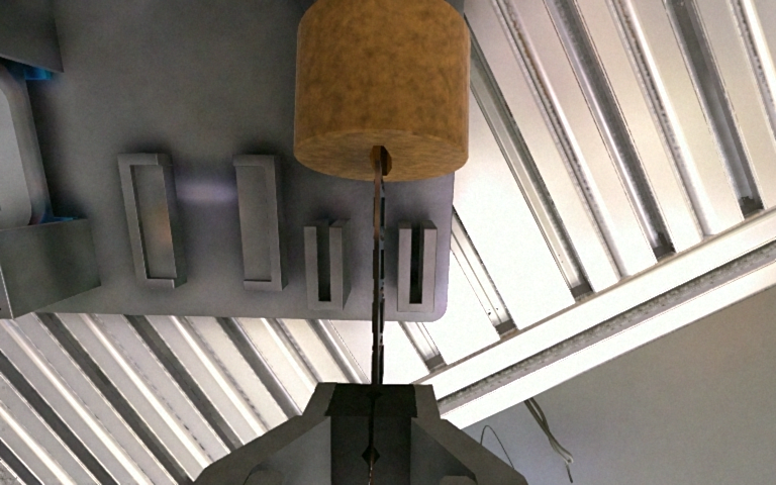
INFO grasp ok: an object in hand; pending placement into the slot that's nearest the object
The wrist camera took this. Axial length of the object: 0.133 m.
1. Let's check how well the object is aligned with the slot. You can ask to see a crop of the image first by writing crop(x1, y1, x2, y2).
crop(260, 10, 660, 410)
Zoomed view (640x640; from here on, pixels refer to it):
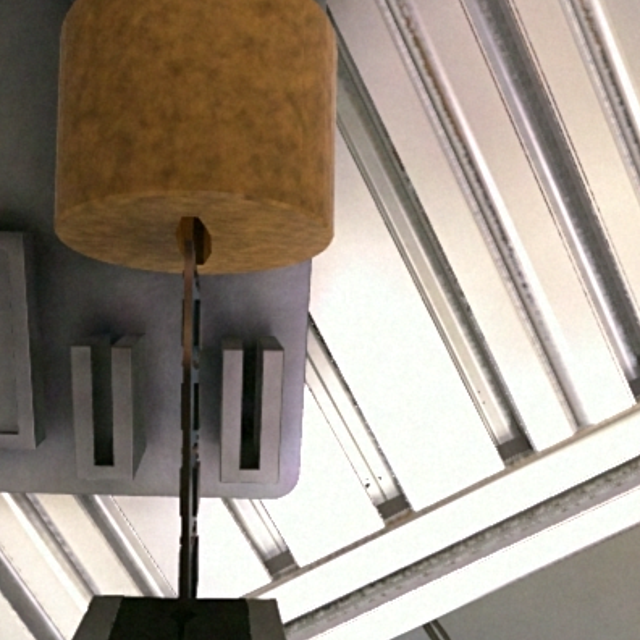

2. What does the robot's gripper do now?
Shift the object 2.7 mm away from the viewer. Then slide it straight in.
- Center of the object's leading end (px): (193, 264)
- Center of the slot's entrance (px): (194, 244)
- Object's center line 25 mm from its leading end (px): (191, 394)
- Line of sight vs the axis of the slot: 74 degrees
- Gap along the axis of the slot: 4.5 mm
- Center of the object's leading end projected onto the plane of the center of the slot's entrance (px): (193, 240)
